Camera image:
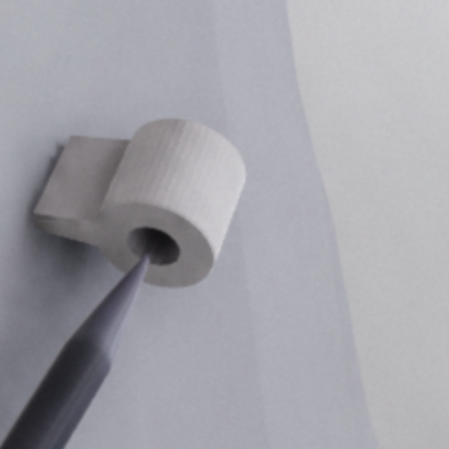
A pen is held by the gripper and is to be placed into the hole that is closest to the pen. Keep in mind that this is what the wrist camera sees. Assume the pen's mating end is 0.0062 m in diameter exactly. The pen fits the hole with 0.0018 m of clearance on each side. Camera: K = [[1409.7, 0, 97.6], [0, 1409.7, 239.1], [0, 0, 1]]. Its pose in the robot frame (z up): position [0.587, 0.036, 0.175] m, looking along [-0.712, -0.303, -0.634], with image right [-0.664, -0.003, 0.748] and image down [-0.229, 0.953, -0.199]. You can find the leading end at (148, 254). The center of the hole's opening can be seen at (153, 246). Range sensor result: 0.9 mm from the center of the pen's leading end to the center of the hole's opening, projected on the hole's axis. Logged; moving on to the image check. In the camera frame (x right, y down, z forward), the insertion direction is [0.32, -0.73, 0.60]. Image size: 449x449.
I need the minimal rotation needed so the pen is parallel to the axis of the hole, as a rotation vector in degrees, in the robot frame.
[3, -2, 6]
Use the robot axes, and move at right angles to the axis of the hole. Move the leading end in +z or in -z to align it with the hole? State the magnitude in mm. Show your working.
Move right ≈ 0.2 mm, along [-0.67, 0.36, 0.64]
Move away from the camera ≈ -1.5 mm, along [-0.57, 0.31, -0.77]
z: 0.2 × 0.64 + -1.5 × -0.77 = 1.3 mm
So: +z, 1.3 mm
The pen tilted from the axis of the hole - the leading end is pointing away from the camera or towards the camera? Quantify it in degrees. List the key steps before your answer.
Leading end at (148, 254)
30 mm back along its center line: (74, 378)
If it were straight, that would be at (94, 390)
The difference has a component of 2.4 px towards the camera
At about 3.24 px/mm, that's 2.4 / 3.24 = 0.7 mm
Its rear end leans asin(0.7 / 30) = 1° that way, so its leading end points away from the camera
So: away, 1 deg
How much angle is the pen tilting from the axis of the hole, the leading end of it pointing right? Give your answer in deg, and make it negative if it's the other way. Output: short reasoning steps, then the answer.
Leading end at (148, 254)
30 mm back along its center line: (74, 378)
If it were straight, that would be at (94, 390)
The difference has a component of 22.4 px left
At about 6.15 px/mm, that's 22.4 / 6.15 = 3.6 mm
Its rear end leans asin(3.6 / 30) = 7° that way, so its leading end points right
So: 7
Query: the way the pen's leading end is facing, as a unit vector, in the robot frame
[-0.57, -0.82, 0.06]
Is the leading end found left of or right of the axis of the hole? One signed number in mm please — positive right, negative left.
-0.2
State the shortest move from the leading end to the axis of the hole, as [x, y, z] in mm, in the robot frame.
[0.7, -0.4, 1.3]
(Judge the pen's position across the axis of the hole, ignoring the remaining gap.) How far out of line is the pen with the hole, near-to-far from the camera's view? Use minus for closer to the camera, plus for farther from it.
+1.5 mm
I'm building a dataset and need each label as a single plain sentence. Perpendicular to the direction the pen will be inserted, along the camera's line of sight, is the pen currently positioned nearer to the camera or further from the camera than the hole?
It is positioned further from the camera.
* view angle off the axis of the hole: 52 deg
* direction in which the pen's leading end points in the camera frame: [0.42, -0.66, 0.62]
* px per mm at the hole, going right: 5.7
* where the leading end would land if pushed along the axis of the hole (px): (150, 251)
